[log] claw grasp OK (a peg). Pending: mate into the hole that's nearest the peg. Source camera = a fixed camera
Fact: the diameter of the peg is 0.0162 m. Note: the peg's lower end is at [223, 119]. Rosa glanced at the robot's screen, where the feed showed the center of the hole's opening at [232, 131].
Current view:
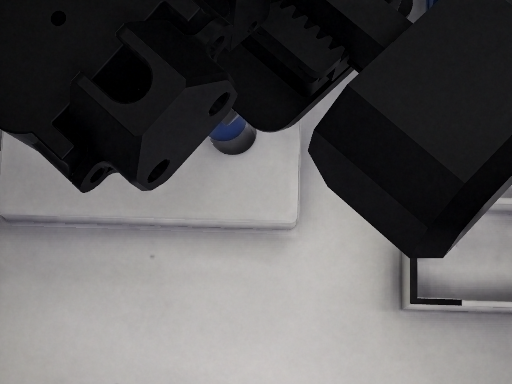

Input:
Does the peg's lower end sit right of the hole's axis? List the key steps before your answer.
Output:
Leading end at [223, 119], hole at [232, 131]
Gap along the axis ≈ 1.8 mm
Pushed straight in, it lands at [223, 120]
Its miss has a component of 8.4 px left
Scale that way ≈ 2.81 px/mm
Offset = 8.4 / 2.81 = 3.0 mm
Answer: No

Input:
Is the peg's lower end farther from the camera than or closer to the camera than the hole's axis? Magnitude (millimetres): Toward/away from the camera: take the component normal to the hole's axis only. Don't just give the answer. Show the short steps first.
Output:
Leading end at [223, 119], hole at [232, 131]
Gap along the axis ≈ 1.8 mm
Pushed straight in, it lands at [223, 120]
Its miss has a component of 11.2 px farther from the camera
Scale that way ≈ 2.72 px/mm
Offset = 11.2 / 2.72 = 4.1 mm
Answer: Farther, 4.1 mm
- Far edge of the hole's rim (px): [231, 108]
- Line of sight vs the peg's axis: 17°
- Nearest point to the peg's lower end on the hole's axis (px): [232, 130]
